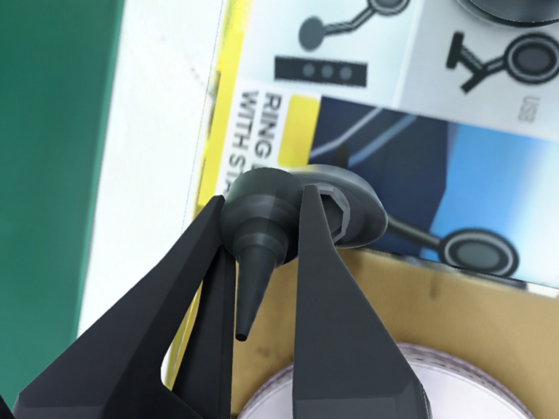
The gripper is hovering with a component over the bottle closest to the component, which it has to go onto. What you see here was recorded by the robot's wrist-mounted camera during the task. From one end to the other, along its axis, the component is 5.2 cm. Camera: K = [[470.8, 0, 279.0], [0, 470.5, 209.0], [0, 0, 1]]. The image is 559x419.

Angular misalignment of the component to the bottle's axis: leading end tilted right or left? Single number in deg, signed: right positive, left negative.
-2.0
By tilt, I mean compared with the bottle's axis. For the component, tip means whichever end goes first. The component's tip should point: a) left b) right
b
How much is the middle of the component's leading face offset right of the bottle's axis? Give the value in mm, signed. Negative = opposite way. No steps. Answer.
-13.8
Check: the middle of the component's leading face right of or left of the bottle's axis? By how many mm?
13.8 mm left
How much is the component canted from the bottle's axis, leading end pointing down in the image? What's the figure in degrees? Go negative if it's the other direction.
-27.2
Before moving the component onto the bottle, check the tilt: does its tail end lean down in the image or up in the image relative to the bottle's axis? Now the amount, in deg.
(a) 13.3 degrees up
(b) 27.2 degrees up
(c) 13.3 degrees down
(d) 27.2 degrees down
d
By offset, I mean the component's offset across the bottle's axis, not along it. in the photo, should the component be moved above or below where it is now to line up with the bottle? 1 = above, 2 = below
2
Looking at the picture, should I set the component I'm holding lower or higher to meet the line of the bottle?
lower
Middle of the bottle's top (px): (316, 219)
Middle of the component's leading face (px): (269, 203)
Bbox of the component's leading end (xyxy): [227, 166, 311, 236]
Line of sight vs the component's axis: 34.9 degrees
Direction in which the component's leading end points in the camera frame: [0.10, -0.57, 0.82]
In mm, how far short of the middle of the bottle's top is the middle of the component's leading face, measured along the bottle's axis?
Unclear from nearly end-on: about 9 to 25 mm. A look from the side would settle it.
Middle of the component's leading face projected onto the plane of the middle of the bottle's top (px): (275, 199)
